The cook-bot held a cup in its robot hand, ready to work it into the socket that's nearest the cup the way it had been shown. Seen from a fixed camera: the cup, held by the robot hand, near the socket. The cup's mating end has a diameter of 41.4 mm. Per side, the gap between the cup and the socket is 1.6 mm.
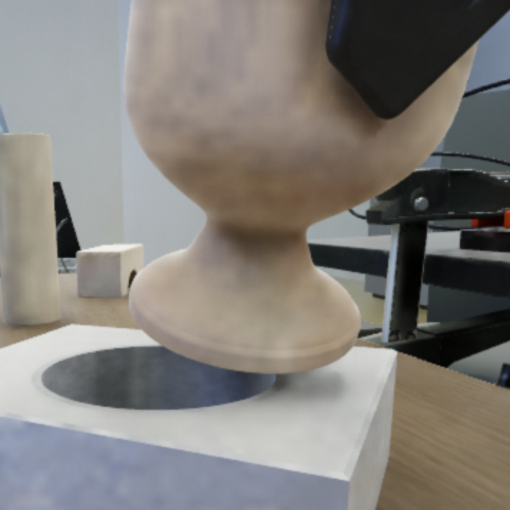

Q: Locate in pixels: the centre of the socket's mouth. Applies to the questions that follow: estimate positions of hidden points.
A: (155, 372)

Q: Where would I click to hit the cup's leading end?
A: (238, 312)

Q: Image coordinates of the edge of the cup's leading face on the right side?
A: (353, 324)

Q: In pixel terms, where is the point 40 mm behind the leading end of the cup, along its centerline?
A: (282, 81)

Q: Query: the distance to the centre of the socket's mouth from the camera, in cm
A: 11.6 cm

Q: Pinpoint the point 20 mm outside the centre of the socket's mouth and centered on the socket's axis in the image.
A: (154, 268)

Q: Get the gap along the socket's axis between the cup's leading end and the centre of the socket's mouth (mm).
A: 11 mm

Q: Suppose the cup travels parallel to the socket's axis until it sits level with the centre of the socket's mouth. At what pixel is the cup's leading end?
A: (237, 371)

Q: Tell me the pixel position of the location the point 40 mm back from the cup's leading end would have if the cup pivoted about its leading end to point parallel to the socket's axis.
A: (242, 83)

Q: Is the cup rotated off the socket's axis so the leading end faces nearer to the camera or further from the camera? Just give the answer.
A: Further

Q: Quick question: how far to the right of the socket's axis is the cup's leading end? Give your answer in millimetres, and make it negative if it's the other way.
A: 16

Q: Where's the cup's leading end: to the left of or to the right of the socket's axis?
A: Right

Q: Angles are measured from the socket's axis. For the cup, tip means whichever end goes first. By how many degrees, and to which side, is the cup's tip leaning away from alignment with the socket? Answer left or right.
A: 7 degrees, left
